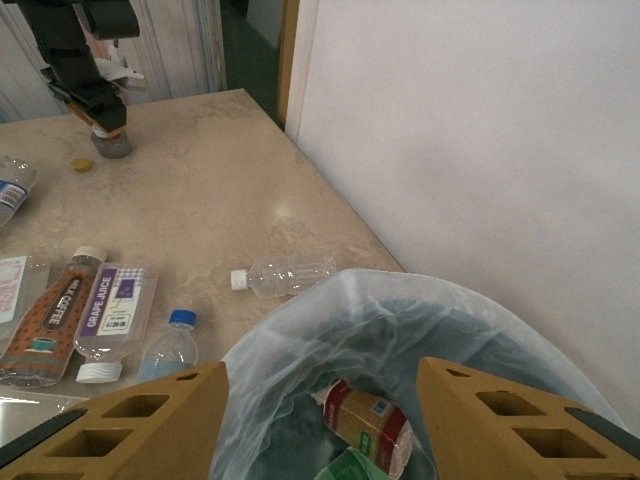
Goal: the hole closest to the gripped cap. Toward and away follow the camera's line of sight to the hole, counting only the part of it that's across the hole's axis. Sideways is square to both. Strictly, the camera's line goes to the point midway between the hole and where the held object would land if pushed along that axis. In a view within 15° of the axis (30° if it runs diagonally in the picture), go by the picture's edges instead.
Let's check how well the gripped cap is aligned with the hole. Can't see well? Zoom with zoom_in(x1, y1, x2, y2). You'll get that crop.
zoom_in(70, 70, 170, 170)
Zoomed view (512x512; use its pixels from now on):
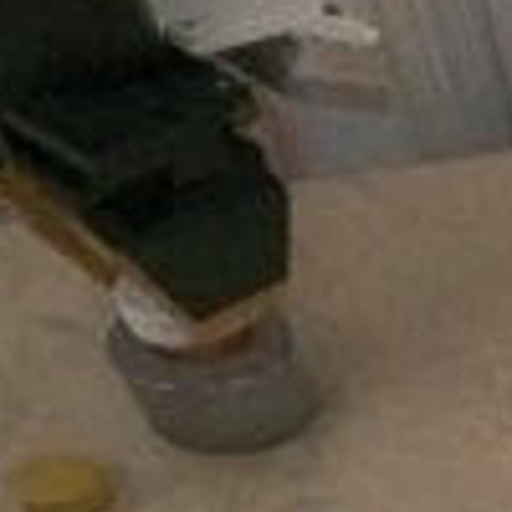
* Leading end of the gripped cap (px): (178, 318)
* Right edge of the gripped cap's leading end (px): (224, 309)
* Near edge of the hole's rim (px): (214, 364)
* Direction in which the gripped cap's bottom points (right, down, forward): [-0.24, 0.49, 0.84]
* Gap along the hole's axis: 9 mm
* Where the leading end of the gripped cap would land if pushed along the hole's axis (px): (189, 338)
